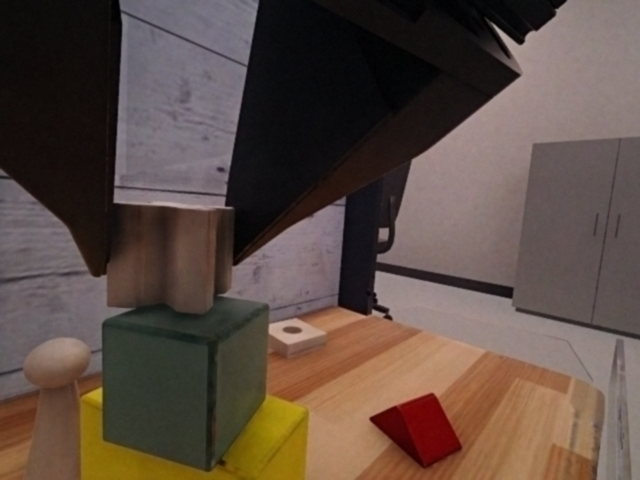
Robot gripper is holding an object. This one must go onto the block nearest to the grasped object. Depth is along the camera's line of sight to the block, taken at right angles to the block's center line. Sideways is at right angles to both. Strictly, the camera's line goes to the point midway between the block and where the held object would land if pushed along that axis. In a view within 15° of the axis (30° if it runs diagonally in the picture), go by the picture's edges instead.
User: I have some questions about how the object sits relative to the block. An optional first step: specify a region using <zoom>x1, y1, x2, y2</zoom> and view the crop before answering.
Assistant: <zoom>0, 80, 360, 440</zoom>
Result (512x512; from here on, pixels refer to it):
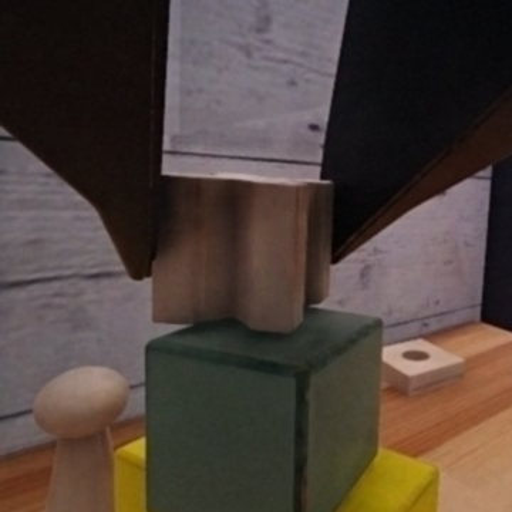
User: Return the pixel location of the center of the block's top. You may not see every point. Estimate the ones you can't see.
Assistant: [279, 326]
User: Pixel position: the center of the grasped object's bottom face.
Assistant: [251, 307]
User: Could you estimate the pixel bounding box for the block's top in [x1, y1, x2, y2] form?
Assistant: [140, 297, 386, 370]
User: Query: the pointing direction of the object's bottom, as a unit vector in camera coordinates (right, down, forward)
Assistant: [-0.08, 0.99, 0.13]
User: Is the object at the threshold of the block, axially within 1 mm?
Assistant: yes
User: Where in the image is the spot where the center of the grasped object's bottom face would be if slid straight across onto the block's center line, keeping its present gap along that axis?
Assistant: [279, 321]
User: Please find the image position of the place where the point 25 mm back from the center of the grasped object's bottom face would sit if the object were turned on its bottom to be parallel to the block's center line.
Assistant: [255, 177]
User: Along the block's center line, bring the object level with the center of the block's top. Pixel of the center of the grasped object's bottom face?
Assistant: [251, 312]
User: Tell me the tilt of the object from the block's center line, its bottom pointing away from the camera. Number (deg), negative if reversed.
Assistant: 2
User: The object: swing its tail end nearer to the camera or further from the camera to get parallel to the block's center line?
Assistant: further
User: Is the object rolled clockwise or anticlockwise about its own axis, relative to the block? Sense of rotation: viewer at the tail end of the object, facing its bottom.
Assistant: anticlockwise
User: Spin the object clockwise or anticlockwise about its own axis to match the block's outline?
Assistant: clockwise
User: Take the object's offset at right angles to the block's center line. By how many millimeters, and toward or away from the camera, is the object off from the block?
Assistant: 9.3 mm away from the camera.
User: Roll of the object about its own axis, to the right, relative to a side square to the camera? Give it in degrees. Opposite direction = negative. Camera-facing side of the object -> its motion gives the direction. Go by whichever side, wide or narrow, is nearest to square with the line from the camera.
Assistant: -23
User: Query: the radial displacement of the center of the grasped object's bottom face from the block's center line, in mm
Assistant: 10.4 mm
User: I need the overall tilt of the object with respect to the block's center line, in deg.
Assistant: 2°
